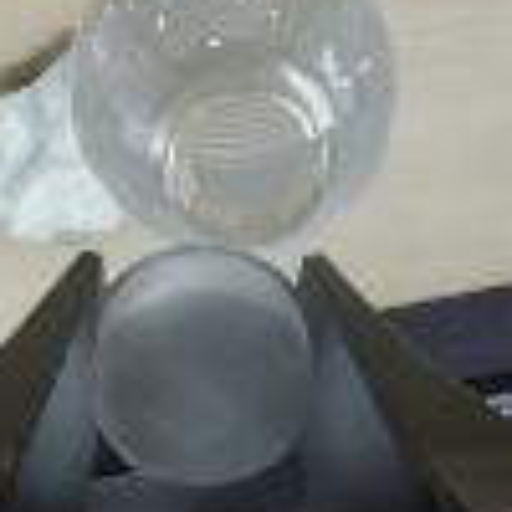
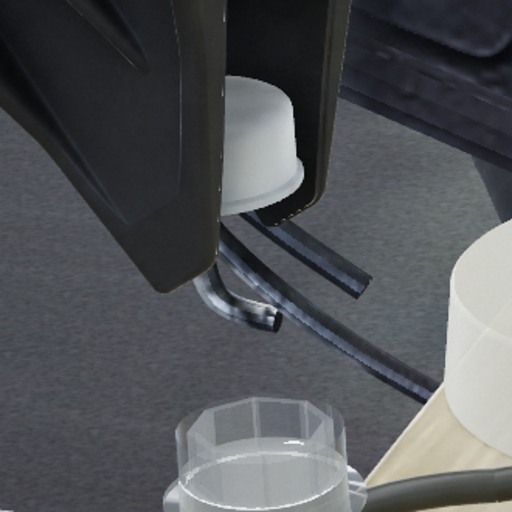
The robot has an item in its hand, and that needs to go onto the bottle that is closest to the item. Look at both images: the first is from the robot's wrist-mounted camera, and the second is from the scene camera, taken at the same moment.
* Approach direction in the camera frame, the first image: [0.07, -0.39, 0.92]
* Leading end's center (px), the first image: x=201, y=347
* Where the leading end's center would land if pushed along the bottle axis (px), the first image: x=199, y=241
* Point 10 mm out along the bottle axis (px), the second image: x=255, y=364
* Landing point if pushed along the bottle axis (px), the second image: x=222, y=395

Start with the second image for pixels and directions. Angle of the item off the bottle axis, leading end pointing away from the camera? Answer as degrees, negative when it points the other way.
1

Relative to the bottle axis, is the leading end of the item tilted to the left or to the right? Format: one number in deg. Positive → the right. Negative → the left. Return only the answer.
-1
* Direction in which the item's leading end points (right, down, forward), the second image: [0.04, 0.93, 0.36]
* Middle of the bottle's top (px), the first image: x=245, y=171
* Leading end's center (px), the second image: x=207, y=180

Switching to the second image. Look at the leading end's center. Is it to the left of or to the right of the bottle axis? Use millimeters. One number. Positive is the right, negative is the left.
-5.3

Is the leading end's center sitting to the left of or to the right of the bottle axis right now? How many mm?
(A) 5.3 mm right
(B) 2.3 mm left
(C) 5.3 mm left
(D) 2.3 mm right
C

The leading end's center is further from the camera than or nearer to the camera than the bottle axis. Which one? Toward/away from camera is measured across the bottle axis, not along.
Further

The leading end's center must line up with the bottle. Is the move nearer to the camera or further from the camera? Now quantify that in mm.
Nearer, 12.1 mm
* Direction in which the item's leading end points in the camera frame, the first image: [0.07, -0.37, 0.93]
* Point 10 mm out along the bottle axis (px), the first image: x=249, y=194
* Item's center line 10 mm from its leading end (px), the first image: x=201, y=385
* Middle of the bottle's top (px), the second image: x=259, y=426

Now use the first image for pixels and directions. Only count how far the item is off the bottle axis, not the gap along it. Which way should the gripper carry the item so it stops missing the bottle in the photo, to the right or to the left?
It should carry it to the right.
